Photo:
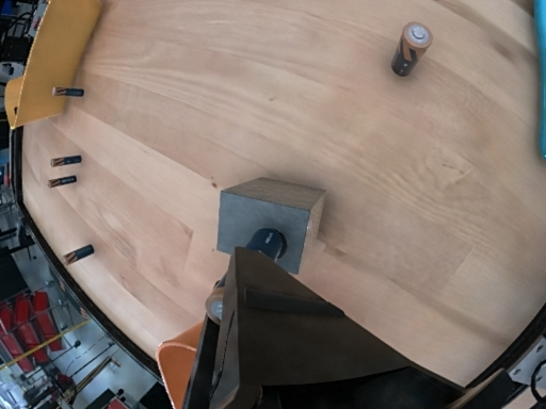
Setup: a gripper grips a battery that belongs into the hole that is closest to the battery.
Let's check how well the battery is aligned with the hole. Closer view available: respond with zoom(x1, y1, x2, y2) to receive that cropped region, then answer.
zoom(210, 180, 320, 290)
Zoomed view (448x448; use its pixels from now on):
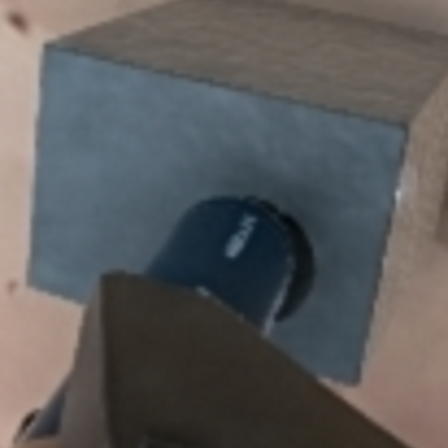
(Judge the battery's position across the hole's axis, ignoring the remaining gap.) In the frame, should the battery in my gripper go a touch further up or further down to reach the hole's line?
down
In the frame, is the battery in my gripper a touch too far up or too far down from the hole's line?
up
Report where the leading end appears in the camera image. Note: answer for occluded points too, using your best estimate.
(233, 251)
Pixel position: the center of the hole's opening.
(248, 262)
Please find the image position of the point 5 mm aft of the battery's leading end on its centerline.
(222, 272)
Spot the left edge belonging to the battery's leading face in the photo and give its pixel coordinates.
(172, 246)
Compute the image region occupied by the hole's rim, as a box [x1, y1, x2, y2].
[185, 196, 315, 324]
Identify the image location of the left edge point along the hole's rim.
(185, 253)
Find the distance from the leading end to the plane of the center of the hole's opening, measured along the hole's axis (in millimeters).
3.6 mm
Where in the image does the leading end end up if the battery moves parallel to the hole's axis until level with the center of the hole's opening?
(244, 240)
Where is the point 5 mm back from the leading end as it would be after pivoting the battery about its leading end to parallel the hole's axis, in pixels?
(217, 268)
